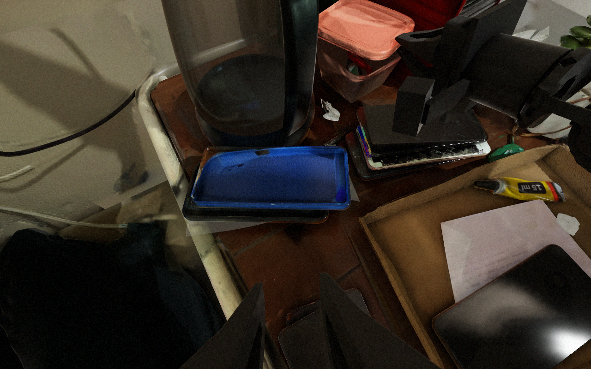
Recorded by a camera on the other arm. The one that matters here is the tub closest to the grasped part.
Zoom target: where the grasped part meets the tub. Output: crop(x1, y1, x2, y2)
crop(250, 0, 440, 190)
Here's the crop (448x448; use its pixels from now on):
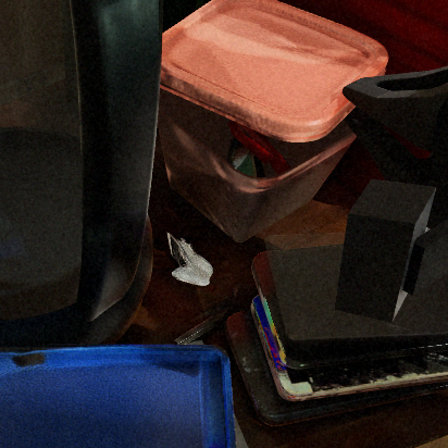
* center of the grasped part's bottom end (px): (264, 67)
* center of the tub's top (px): (258, 107)
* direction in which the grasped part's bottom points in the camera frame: [-0.03, 0.51, 0.86]
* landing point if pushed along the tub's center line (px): (254, 115)
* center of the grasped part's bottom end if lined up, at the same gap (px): (269, 59)

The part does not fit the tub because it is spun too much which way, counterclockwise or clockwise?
counterclockwise

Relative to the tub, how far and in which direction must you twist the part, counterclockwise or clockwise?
Twist it 15° clockwise.

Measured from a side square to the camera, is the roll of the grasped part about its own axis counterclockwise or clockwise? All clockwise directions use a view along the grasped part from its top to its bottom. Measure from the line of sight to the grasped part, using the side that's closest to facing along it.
clockwise

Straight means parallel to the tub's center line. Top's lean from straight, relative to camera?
3° away from the camera.

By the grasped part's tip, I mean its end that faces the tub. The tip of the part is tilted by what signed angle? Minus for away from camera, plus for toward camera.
+3°

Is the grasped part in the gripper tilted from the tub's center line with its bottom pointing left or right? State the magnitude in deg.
1° left

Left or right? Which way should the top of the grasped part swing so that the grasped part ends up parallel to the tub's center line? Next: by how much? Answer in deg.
1° left

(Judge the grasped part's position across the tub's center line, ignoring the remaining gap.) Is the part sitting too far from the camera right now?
No

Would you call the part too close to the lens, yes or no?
Yes
